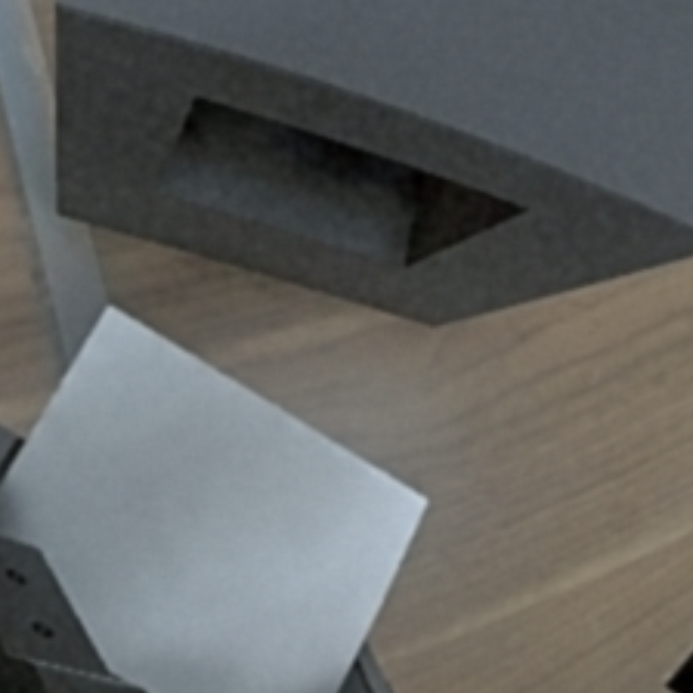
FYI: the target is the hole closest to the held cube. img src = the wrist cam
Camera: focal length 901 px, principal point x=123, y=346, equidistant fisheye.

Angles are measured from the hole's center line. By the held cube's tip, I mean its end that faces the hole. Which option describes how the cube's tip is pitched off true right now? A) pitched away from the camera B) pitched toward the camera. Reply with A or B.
A

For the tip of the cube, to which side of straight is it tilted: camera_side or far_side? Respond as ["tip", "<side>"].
["tip", "far_side"]

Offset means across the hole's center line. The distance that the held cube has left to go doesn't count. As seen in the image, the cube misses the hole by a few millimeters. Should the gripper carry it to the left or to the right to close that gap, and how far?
To the right, 8 mm

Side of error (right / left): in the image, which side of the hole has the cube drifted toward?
Left

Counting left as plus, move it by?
-8 mm

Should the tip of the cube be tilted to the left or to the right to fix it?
The tip should be tilted to the left.

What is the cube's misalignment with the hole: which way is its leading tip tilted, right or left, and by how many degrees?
Right, 12 degrees
